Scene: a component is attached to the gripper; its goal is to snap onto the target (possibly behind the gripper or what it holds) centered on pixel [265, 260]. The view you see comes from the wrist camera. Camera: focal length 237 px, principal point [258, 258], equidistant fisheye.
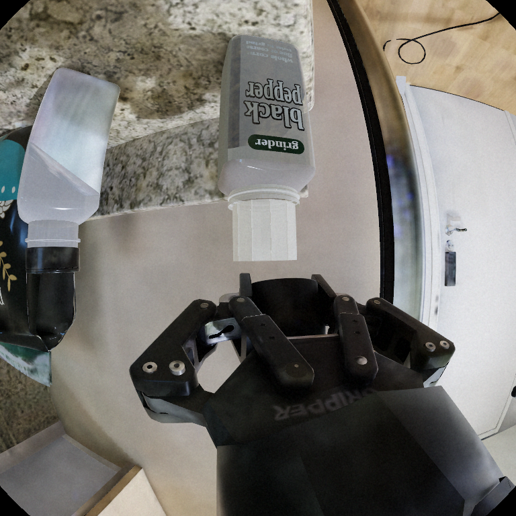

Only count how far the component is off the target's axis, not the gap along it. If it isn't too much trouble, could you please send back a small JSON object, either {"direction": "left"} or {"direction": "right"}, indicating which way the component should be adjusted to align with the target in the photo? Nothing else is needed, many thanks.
{"direction": "left"}
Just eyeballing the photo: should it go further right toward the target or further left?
It should go further left.
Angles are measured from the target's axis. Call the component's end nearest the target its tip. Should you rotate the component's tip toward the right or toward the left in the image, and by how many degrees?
Toward the right, 2°
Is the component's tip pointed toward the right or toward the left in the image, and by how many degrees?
Toward the left, 2°
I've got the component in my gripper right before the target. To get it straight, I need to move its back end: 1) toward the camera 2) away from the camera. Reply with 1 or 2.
2
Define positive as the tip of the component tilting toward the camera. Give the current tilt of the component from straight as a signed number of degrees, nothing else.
-16
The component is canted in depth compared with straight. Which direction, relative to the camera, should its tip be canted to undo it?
Toward the camera
